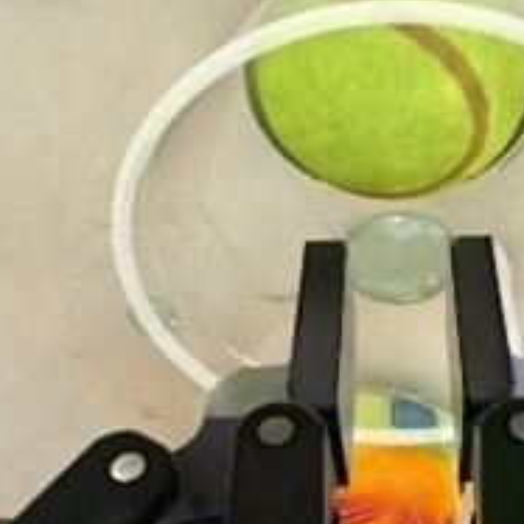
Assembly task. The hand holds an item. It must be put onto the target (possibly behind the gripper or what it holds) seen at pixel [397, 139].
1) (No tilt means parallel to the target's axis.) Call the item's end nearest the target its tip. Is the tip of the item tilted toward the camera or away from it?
toward
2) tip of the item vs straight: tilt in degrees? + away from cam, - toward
-5°
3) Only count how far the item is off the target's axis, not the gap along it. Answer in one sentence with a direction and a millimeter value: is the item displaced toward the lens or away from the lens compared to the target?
It is displaced 1.5 mm away from the lens.
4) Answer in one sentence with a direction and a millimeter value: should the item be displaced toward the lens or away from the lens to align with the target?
It should be displaced 1.5 mm toward the lens.
